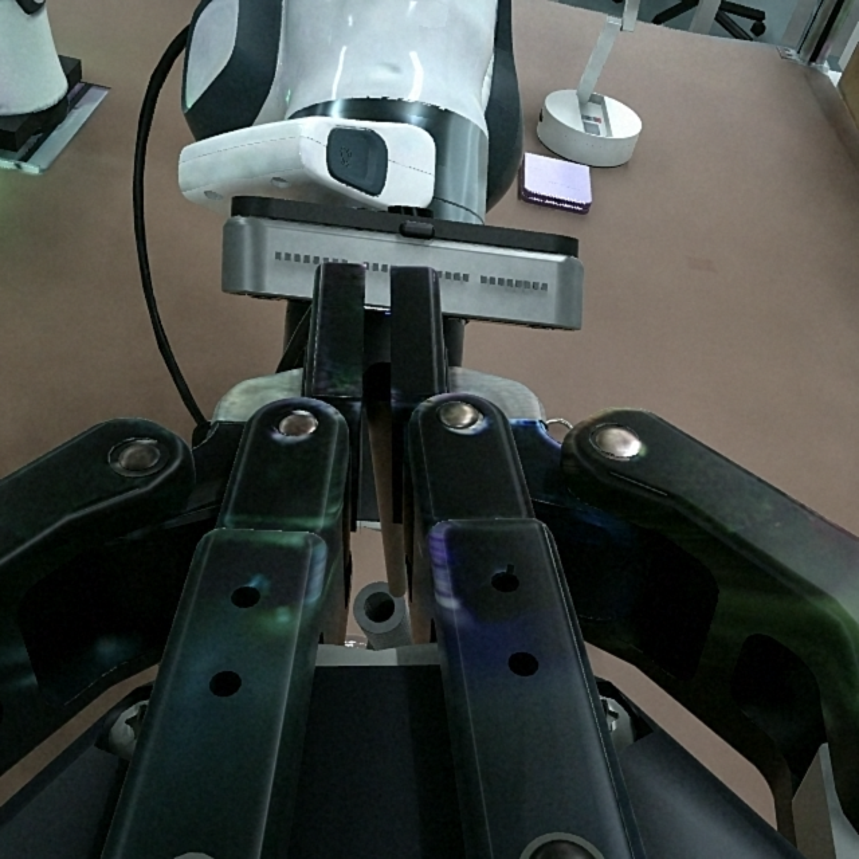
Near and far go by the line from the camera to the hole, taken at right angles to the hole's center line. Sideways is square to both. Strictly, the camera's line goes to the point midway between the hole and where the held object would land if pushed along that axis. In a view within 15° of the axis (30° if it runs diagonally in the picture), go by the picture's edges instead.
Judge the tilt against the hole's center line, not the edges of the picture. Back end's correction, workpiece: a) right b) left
b
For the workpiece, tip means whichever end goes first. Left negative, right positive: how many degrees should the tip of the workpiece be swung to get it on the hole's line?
2.6°
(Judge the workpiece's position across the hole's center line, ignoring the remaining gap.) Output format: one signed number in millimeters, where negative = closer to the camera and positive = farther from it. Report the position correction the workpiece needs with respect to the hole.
5.7
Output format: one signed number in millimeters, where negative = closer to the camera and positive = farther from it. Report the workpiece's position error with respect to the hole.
-5.7
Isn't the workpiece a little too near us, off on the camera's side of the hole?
Yes
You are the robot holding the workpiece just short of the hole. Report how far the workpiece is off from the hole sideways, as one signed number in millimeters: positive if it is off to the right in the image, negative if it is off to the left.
+8.1 mm
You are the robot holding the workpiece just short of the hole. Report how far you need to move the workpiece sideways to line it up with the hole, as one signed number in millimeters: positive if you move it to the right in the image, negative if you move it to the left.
-8.1 mm
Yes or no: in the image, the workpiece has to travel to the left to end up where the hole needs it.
Yes
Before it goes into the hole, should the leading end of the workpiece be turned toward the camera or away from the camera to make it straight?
toward
